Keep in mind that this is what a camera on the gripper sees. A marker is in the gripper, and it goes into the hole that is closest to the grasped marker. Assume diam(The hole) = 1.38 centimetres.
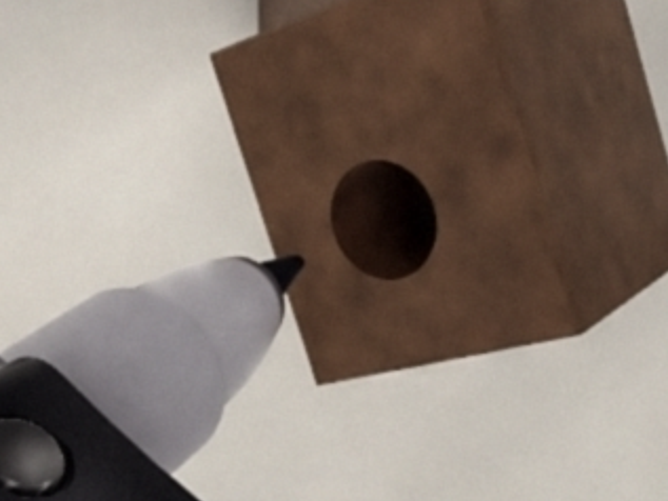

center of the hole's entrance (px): (382, 220)
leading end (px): (286, 267)
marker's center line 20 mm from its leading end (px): (187, 342)
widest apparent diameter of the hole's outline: 122 px
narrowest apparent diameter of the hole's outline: 103 px
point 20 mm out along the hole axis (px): (285, 263)
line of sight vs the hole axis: 33°
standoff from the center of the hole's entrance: 20.3 mm
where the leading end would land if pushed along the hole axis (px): (385, 223)
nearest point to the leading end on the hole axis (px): (283, 264)

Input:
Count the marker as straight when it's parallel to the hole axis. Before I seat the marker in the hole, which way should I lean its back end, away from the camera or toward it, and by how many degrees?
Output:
Away from the camera, by 3 degrees.

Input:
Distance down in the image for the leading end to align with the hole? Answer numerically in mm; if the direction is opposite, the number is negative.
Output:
-0.5
